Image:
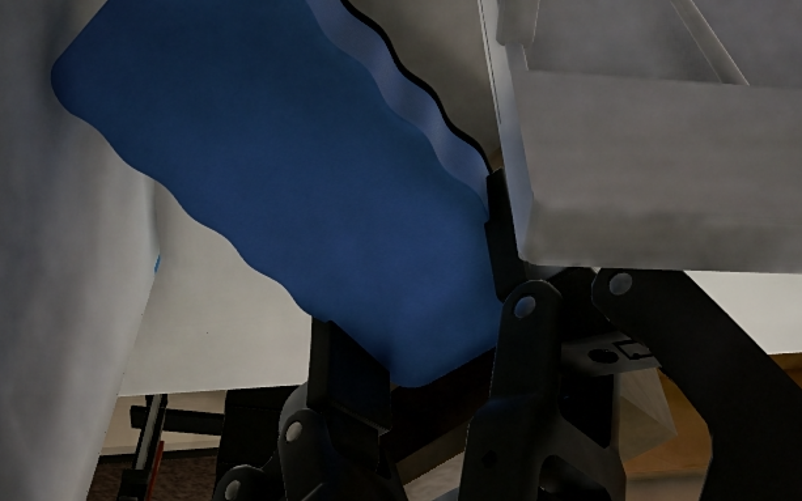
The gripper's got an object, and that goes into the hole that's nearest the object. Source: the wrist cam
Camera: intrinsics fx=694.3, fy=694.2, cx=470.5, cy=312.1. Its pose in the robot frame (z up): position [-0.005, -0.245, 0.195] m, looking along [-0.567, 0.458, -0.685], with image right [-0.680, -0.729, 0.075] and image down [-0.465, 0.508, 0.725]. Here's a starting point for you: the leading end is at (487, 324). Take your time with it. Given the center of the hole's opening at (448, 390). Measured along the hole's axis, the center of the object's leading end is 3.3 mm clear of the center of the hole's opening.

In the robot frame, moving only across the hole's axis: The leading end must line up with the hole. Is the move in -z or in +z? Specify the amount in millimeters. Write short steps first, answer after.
Move down in the image ≈ 20.0 mm, along [0.00, 0.79, 0.61]
Move away from the camera ≈ 3.6 mm, along [0.00, 0.61, -0.79]
z: 20.0 × 0.61 + 3.6 × -0.79 = 9.4 mm
Final answer: +z, 9.4 mm
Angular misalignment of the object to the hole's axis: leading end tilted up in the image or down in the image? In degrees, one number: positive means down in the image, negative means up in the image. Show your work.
Leading end at (487, 324)
50 mm back along its center line: (351, 190)
If it were straight, that would be at (335, 221)
The difference has a component of 35.6 px up in the image
At about 4.48 px/mm, that's 35.6 / 4.48 = 7.9 mm
Its tail end leans asin(7.9 / 50) = 9° that way, so its leading end points down in the image
Final answer: 9
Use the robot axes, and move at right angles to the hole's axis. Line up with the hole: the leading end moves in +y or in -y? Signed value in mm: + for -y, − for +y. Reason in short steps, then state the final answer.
Move down in the image ≈ 20.0 mm, along [0.00, 0.79, 0.61]
Move away from the camera ≈ 3.6 mm, along [0.00, 0.61, -0.79]
y: 20.0 × 0.79 + 3.6 × 0.61 = 18.0 mm
Final answer: -18.0
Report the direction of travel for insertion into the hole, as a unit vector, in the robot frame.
[-1.00, 0.00, 0.00]
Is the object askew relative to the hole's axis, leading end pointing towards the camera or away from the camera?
towards
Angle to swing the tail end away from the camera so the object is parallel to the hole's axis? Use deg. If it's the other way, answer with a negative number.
-5
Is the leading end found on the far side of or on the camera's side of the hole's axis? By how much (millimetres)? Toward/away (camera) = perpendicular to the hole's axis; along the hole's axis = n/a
camera's side, 3.6 mm
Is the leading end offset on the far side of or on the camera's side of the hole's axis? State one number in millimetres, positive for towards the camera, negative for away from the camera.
3.6
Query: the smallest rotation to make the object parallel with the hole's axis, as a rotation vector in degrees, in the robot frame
[0, -9, 4]
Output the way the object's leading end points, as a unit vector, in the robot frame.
[-0.98, 0.08, 0.16]
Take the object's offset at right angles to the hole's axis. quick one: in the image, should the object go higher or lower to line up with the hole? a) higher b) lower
b
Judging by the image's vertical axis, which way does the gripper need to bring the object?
Down
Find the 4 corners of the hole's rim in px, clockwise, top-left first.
(380, 398), (521, 303), (535, 379), (378, 473)
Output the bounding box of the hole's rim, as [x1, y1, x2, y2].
[378, 303, 535, 473]
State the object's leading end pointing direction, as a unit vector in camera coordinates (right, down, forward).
[0.62, 0.61, 0.48]
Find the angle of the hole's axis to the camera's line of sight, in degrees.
54 deg
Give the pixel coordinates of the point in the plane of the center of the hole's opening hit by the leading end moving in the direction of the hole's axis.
(495, 330)
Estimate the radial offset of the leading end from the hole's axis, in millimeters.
20.3 mm
